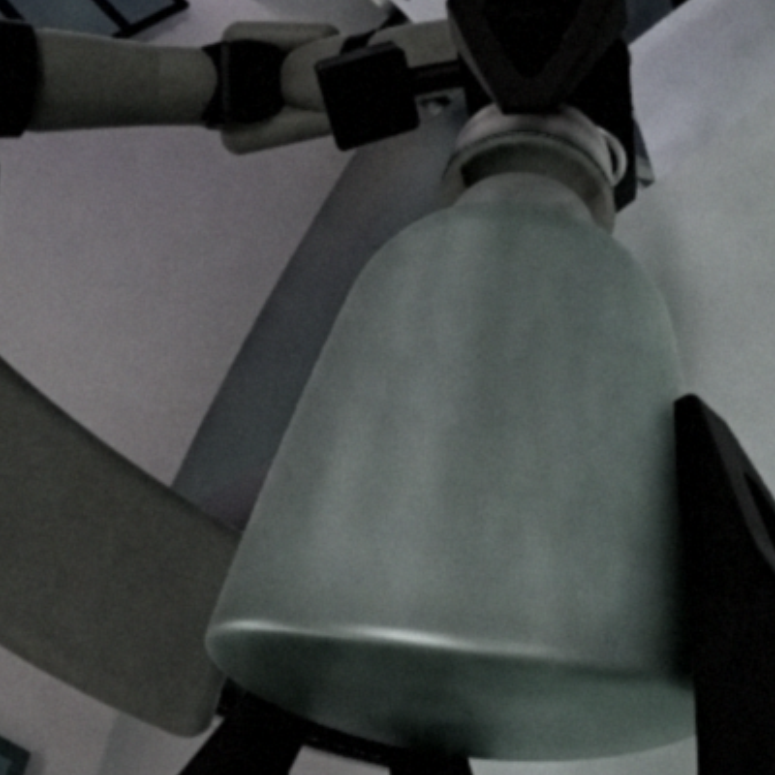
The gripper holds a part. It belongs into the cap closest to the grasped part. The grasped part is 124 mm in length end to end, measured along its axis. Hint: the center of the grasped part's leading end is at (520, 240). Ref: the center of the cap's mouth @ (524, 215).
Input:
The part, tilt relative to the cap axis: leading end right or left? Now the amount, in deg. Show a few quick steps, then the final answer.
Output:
Leading end at (520, 240)
50 mm back along its center line: (504, 367)
If it were straight, that would be at (502, 377)
The difference has a component of 0.8 px right
At about 4.71 px/mm, that's 0.8 / 4.71 = 0.2 mm
Its tail end leans asin(0.2 / 50) = 0° that way
=> 0 degrees
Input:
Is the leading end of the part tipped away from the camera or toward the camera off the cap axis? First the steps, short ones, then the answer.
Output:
Leading end at (520, 240)
50 mm back along its center line: (504, 367)
If it were straight, that would be at (502, 377)
The difference has a component of 9.3 px toward the camera
At about 3.05 px/mm, that's 9.3 / 3.05 = 3.0 mm
Its tail end leans asin(3.0 / 50) = 3° that way, so its leading end points away from the camera
=> Away
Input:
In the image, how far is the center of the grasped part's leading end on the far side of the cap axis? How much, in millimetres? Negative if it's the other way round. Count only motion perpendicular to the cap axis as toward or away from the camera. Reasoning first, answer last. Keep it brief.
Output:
Leading end at (520, 240), cap at (524, 215)
Gap along the axis ≈ 7.3 mm
Pushed straight in, it lands at (522, 225)
Its miss has a component of 9.8 px away from the camera
Scale that way ≈ 2.88 px/mm
Offset = 9.8 / 2.88 = 3.4 mm
=> 3.4
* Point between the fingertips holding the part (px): (520, 487)
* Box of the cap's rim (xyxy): [443, 142, 607, 279]
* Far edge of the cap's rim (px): (516, 278)
